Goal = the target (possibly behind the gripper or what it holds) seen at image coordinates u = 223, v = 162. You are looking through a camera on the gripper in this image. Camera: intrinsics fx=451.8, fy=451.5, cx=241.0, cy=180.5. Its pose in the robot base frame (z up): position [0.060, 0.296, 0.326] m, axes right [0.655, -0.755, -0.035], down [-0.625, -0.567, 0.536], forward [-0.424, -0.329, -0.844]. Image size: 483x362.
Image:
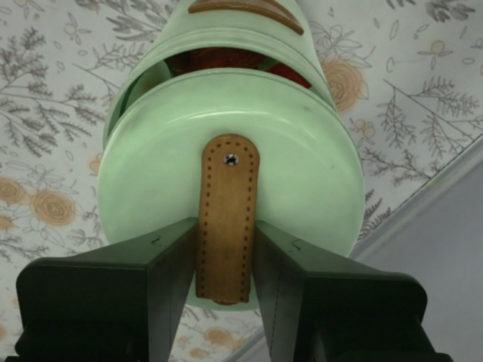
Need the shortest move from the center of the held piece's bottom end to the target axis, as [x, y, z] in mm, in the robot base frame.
[6.1, 10.4, 0.0]
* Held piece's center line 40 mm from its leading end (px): [227, 255]
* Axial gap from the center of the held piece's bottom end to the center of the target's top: 0.0056 m
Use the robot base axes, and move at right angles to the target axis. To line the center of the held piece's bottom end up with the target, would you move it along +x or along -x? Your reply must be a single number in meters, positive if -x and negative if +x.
-0.0061
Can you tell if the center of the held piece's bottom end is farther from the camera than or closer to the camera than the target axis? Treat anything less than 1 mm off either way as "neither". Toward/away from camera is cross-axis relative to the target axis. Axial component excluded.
Farther
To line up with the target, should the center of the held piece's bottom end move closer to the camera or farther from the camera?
Closer
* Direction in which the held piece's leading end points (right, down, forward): [0.02, -0.55, 0.83]
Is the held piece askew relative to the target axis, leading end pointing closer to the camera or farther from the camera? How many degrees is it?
Closer, 1°
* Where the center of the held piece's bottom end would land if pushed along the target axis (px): [232, 185]
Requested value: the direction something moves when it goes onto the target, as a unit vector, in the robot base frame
[0.00, 0.00, -1.00]
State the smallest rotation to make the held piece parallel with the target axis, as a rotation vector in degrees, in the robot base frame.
[-1, 1, 0]
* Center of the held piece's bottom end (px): [231, 192]
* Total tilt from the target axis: 1°
